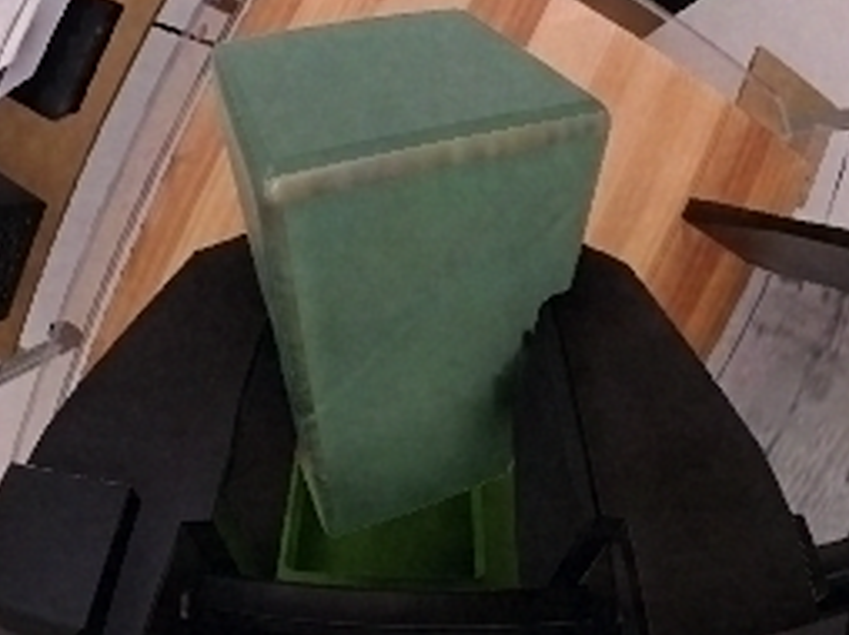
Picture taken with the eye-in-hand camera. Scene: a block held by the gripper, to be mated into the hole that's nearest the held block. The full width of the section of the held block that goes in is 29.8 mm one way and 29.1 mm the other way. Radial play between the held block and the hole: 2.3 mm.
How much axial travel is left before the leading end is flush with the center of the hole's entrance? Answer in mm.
19.4 mm
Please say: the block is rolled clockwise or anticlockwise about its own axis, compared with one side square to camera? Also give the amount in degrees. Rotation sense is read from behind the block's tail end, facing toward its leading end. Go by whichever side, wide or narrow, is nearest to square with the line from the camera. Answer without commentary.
Anticlockwise, 21°
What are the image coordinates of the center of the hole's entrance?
(388, 493)
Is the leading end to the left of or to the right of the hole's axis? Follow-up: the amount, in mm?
Left, 0.2 mm
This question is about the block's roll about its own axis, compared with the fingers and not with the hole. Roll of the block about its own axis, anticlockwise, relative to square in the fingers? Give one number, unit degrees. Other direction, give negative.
24
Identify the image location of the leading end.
(389, 435)
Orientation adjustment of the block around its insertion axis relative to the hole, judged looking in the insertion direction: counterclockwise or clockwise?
clockwise
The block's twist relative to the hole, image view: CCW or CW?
CCW
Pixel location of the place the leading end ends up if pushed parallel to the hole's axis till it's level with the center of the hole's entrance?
(386, 492)
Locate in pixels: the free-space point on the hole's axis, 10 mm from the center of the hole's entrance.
(389, 466)
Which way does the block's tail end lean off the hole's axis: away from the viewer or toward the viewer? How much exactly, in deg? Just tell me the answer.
Toward, 3°
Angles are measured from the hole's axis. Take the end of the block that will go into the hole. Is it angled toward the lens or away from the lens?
Away from the lens
